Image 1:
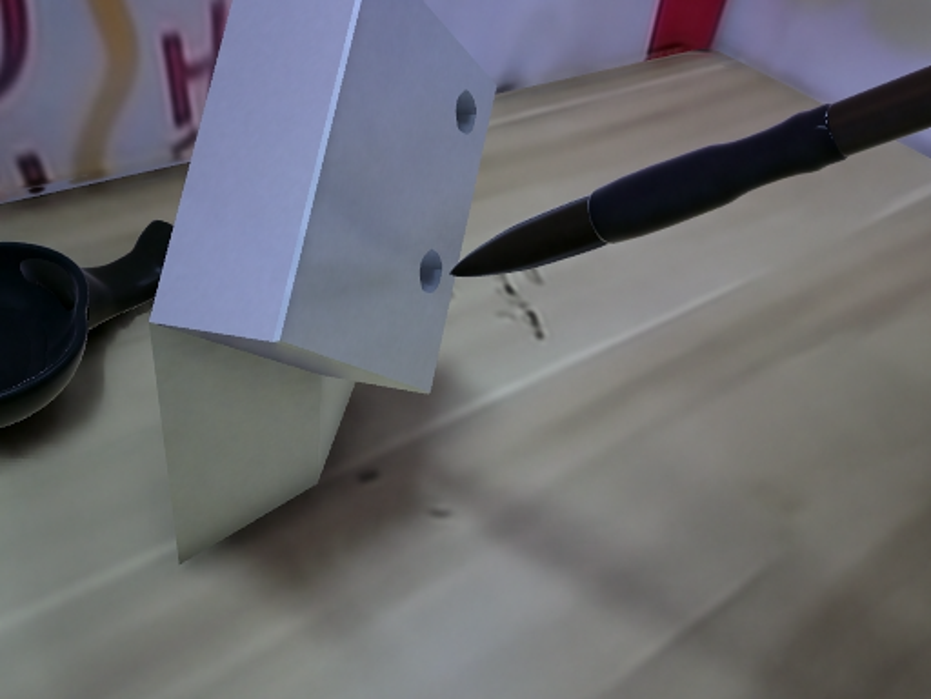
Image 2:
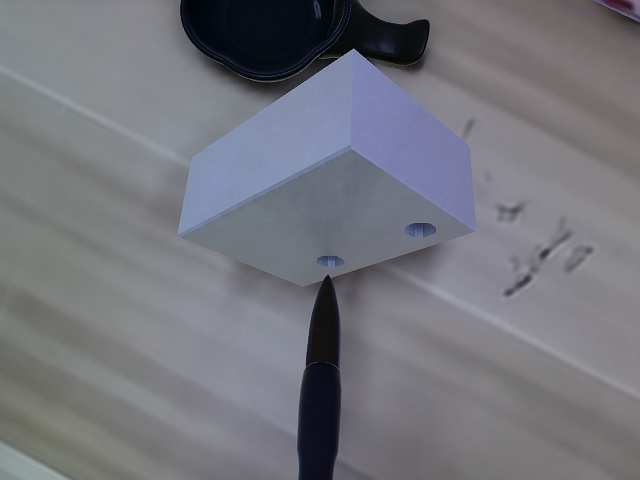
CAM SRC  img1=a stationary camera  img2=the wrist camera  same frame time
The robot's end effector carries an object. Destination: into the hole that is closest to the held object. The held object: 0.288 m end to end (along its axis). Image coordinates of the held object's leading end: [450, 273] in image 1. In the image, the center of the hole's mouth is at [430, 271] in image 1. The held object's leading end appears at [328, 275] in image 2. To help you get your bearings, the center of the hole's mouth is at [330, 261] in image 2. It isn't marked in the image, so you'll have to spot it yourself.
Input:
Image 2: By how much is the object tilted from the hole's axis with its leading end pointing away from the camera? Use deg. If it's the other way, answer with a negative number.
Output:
23
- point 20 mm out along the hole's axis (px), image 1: [523, 280]
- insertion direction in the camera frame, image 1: [-0.87, -0.13, 0.47]
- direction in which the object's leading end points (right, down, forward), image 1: [-0.74, 0.21, 0.64]
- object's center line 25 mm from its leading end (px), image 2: [324, 340]
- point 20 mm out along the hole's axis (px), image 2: [327, 324]
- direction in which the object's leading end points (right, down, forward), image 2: [0.05, -0.65, 0.76]
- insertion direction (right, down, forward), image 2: [0.05, -0.90, 0.44]
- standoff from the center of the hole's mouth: 4.6 mm
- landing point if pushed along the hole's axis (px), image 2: [328, 260]
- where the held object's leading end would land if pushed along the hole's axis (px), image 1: [429, 271]
